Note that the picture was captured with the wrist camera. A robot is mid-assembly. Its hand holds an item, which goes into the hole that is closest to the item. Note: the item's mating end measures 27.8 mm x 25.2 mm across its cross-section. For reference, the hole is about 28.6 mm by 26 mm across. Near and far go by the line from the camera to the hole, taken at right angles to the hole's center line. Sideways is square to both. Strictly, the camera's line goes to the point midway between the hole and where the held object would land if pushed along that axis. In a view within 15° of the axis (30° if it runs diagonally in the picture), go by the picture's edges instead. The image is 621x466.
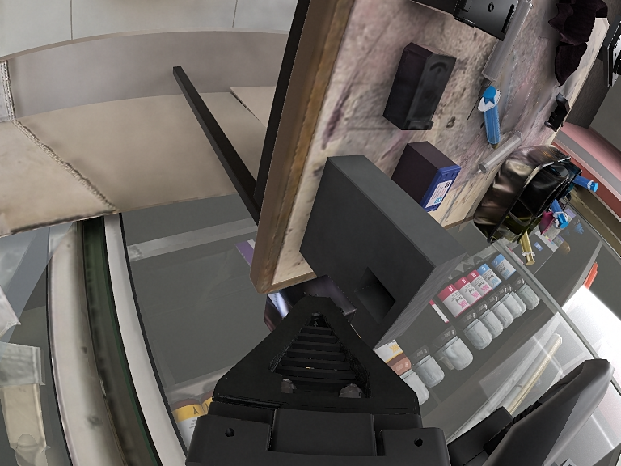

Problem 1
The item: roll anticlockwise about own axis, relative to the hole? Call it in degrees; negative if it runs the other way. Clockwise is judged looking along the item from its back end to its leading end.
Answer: +5
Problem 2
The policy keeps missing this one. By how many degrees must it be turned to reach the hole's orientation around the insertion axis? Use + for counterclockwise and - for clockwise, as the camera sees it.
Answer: -5°
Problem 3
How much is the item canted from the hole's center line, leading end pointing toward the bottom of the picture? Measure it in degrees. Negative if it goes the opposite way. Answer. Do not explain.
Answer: -1
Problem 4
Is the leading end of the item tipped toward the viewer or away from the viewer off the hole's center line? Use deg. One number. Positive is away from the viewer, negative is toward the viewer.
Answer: +1
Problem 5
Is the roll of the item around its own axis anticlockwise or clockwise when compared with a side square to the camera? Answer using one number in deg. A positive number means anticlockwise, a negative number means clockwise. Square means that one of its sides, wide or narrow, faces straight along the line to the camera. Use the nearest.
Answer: +30
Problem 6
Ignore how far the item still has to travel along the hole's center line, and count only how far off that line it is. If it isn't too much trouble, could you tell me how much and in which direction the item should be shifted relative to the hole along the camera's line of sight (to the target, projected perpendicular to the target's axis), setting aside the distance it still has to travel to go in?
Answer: 3 mm away from the camera
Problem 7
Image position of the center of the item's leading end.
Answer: (336, 305)
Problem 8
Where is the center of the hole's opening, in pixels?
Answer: (373, 296)
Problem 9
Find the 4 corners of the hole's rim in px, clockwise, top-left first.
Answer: (367, 266), (396, 301), (378, 324), (353, 292)
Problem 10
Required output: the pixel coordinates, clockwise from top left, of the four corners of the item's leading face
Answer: (327, 273), (357, 308), (344, 335), (317, 302)
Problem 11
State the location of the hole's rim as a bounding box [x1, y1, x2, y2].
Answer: [353, 266, 396, 324]
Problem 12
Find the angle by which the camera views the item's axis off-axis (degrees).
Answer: 57 degrees
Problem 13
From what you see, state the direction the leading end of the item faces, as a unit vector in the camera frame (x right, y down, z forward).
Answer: [0.82, -0.19, 0.54]
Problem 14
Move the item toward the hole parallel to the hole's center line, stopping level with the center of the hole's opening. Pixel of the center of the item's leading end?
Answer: (374, 289)
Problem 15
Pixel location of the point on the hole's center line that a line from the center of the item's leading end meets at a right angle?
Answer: (335, 312)
